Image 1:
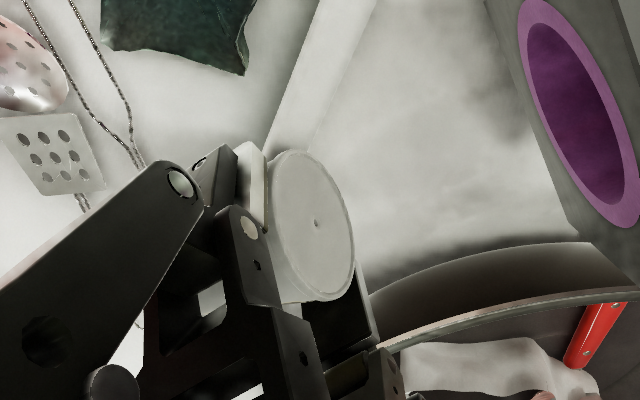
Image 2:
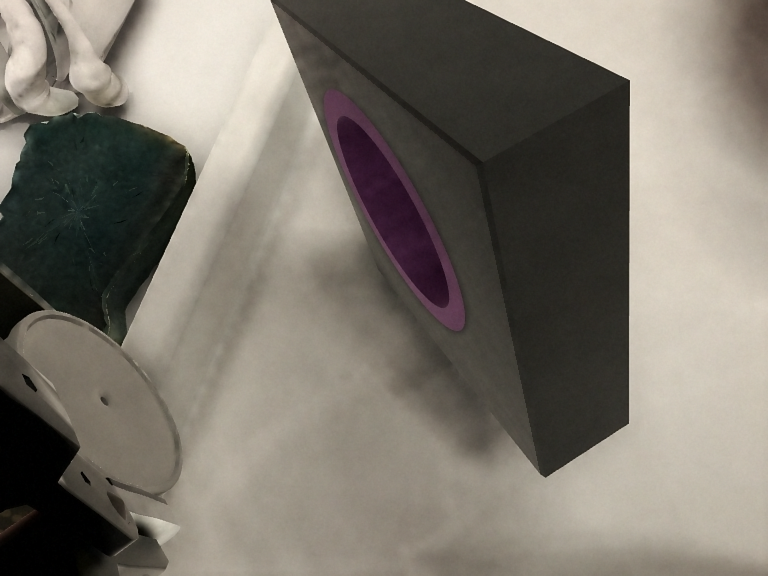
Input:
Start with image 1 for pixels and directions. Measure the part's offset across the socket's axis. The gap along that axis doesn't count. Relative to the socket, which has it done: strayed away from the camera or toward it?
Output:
away
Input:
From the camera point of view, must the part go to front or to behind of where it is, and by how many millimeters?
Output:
To front, 4.9 mm
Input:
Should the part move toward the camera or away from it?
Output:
toward
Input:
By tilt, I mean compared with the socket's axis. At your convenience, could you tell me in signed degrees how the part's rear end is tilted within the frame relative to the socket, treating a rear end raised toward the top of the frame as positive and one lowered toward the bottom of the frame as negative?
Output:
+5°
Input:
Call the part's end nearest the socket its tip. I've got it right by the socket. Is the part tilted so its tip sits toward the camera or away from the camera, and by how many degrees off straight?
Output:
Tip toward the camera, 11°
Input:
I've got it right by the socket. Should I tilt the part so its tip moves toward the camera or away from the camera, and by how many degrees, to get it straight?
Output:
Tip away from the camera, 11°
